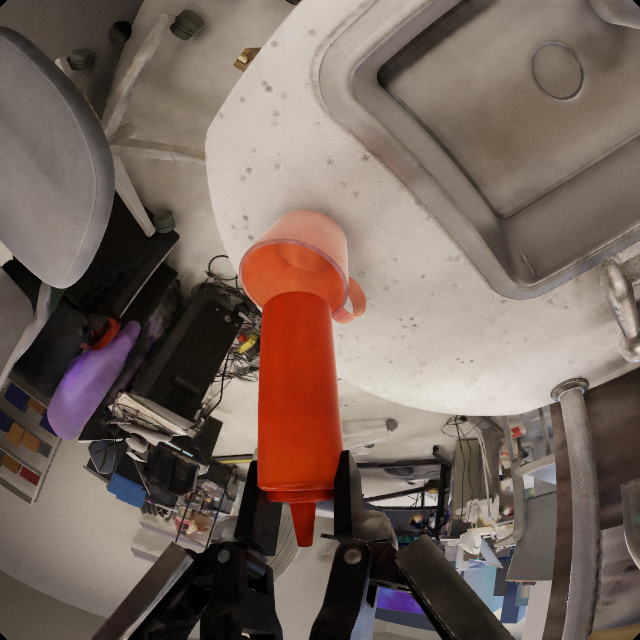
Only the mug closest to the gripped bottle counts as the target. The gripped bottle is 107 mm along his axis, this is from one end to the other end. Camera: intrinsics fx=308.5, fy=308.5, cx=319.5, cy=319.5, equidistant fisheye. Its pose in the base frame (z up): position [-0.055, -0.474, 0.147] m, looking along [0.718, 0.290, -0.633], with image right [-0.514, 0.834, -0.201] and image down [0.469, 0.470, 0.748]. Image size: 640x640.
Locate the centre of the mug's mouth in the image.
(291, 286)

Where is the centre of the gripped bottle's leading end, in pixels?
(296, 308)

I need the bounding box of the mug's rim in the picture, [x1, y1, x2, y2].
[242, 243, 343, 321]

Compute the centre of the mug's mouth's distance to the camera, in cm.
15.5 cm

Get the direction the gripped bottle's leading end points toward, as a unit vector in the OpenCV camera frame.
[-0.06, -0.84, 0.53]

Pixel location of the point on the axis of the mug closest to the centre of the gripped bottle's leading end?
(286, 299)

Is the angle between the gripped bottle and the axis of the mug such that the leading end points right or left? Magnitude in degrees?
16 degrees left

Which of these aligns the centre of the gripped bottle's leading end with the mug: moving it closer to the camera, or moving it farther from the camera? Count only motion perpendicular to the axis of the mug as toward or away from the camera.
Closer

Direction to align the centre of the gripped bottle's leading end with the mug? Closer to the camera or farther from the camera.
Closer

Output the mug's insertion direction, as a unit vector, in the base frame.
[0.00, 0.00, -1.00]

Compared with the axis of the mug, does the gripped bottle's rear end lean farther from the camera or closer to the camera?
Farther

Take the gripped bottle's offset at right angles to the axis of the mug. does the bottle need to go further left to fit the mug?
yes

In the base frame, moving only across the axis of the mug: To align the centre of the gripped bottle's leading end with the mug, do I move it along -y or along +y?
-y

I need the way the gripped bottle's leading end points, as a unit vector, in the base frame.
[0.02, -0.29, -0.96]
